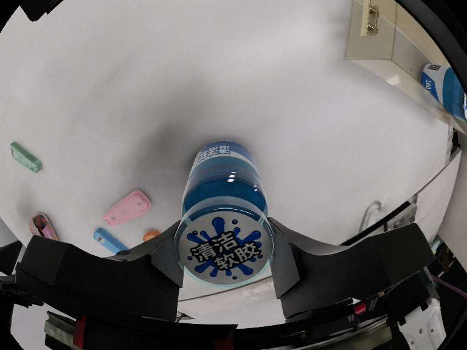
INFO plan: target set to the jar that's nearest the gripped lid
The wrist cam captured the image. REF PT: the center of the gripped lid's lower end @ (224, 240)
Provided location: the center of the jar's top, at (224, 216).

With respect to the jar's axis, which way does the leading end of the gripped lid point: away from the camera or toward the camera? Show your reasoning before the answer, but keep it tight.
If it were straight, the gripped lid would be seen about 49° from end-on
It's seen about 32° from end-on
Its rear end leans 49 - 32 = 17° toward the camera, so its leading end points away from the camera
Answer: away
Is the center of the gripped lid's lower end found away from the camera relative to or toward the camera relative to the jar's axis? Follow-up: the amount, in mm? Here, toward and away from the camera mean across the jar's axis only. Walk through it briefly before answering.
Leading end at (224, 240), jar at (224, 216)
Gap along the axis ≈ 13.9 mm
Pushed straight on, it lands at (224, 226)
Its miss has a component of 9.5 px away from the camera
Scale that way ≈ 0.98 px/mm
Offset = 9.5 / 0.98 = 9.7 mm
Answer: away, 9.7 mm
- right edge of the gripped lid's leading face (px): (270, 238)
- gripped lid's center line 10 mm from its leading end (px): (224, 248)
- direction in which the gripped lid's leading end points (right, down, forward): [-0.05, -0.21, 0.98]
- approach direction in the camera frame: [-0.05, -0.49, 0.87]
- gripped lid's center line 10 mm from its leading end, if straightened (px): (224, 251)
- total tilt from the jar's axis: 17 degrees
